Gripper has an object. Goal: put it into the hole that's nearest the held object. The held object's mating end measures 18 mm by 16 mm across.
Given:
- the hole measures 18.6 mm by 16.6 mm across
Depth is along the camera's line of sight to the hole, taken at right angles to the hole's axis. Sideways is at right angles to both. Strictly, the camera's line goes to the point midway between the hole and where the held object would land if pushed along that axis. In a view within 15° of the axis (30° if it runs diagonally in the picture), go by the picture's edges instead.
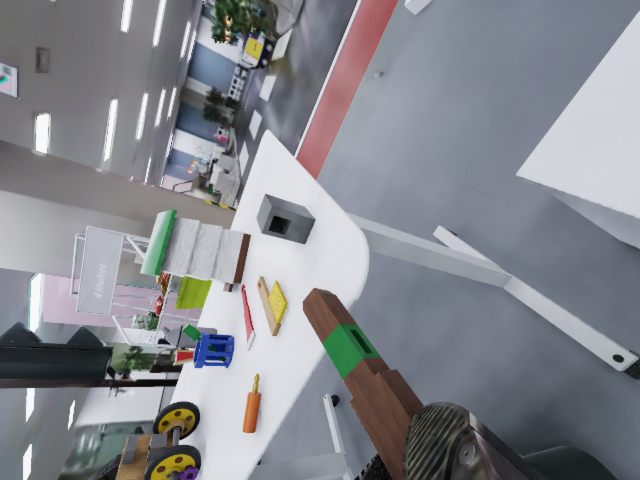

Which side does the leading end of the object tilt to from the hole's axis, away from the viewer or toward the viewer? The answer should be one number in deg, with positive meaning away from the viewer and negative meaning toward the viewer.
-15.2
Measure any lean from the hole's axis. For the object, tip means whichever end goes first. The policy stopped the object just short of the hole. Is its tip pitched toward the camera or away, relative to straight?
Its tip is pitched toward the camera.
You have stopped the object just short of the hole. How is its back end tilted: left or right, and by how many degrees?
Right, 5.2°
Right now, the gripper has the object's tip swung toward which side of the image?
Left
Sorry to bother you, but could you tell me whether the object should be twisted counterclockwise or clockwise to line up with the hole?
Counterclockwise
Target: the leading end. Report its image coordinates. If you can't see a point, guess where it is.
(315, 296)
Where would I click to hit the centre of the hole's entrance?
(279, 225)
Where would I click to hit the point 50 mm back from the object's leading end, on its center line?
(361, 366)
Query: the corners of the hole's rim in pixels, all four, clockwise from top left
(274, 215), (291, 220), (285, 234), (268, 230)
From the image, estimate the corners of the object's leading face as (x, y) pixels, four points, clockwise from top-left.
(313, 286), (329, 290), (317, 304), (301, 302)
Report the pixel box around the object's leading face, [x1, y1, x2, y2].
[301, 286, 329, 304]
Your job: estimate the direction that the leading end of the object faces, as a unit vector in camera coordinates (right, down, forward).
[-0.48, -0.58, 0.66]
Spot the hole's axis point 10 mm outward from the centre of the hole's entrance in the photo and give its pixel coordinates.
(281, 229)
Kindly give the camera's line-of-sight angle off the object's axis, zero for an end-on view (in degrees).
57.7 deg
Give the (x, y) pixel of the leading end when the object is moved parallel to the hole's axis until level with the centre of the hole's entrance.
(279, 225)
